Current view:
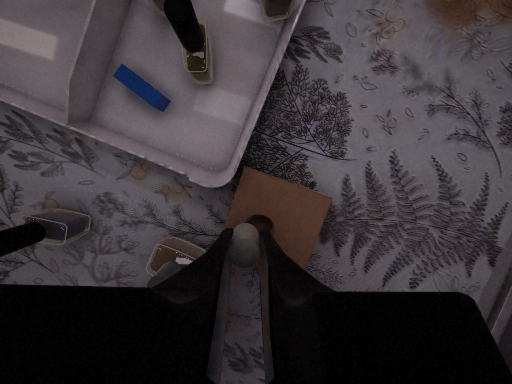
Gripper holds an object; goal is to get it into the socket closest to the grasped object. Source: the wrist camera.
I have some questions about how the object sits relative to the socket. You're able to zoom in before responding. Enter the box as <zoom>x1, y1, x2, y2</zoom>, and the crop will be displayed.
<zoom>180, 190, 280, 290</zoom>
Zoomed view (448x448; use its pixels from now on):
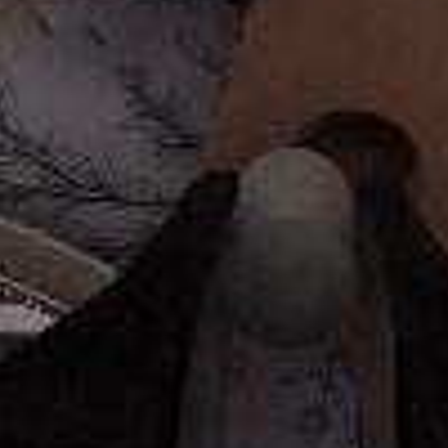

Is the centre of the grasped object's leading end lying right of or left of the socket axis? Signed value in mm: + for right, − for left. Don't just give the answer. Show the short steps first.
Leading end at (292, 204), socket at (352, 180)
Gap along the axis ≈ 20.0 mm
Pushed straight in, it lands at (293, 165)
Its miss has a component of 58.6 px left
Scale that way ≈ 7.07 px/mm
Offset = 58.6 / 7.07 = 8.3 mm
Answer: -8.3

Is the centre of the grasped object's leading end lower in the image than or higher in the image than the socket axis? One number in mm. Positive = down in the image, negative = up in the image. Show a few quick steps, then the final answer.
Leading end at (292, 204), socket at (352, 180)
Gap along the axis ≈ 20.0 mm
Pushed straight in, it lands at (293, 165)
Its miss has a component of 15.4 px up in the image
Scale that way ≈ 6.9 px/mm
Offset = 15.4 / 6.9 = 2.2 mm
Answer: -2.2

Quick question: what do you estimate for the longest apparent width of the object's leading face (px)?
118 px

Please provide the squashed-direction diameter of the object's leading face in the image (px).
114 px

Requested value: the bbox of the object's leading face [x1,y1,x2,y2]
[233, 147, 351, 261]

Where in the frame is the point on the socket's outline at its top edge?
(352, 109)

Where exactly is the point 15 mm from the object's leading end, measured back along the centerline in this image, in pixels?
(290, 241)

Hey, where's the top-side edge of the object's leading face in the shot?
(292, 146)

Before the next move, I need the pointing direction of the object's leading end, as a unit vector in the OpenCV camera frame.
[-0.02, -0.12, 0.99]

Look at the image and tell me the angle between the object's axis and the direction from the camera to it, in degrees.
16 degrees

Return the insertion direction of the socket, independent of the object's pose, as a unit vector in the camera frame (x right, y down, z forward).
[-0.03, -0.12, 0.99]
